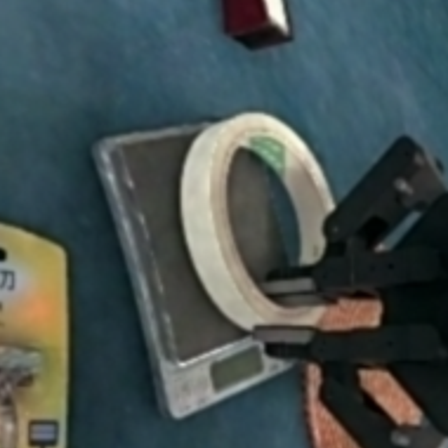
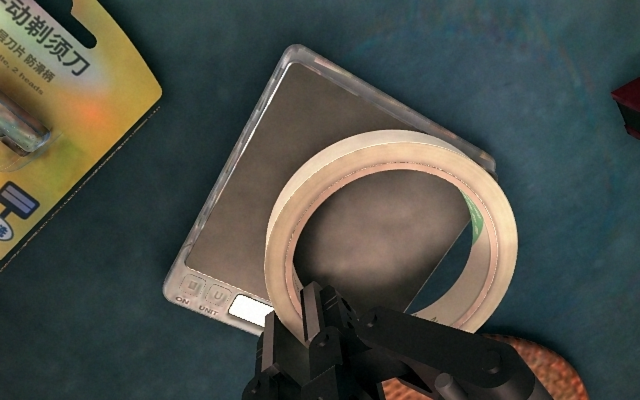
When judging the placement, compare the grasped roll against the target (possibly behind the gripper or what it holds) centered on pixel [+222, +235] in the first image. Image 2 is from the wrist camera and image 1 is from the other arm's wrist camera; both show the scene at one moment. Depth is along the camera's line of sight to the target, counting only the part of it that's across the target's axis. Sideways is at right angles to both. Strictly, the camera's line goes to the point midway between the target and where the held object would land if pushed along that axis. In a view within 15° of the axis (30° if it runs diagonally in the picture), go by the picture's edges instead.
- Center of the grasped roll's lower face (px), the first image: x=252, y=226
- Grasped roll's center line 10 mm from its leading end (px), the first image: x=267, y=223
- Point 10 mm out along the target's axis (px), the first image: x=237, y=233
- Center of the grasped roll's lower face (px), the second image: x=383, y=243
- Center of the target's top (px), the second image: x=341, y=221
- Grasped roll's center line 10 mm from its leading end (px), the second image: x=387, y=254
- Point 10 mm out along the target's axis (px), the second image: x=345, y=232
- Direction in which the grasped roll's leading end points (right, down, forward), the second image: [-0.07, -0.36, 0.93]
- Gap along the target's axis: 5.2 mm
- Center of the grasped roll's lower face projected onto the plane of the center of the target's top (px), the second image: x=380, y=238
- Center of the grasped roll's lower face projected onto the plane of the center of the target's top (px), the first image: x=245, y=227

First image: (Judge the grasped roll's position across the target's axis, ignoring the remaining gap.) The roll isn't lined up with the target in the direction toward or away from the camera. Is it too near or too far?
Too far

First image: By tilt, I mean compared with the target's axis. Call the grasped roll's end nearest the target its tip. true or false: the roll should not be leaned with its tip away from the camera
true

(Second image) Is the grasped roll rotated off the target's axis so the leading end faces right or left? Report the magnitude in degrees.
1° right
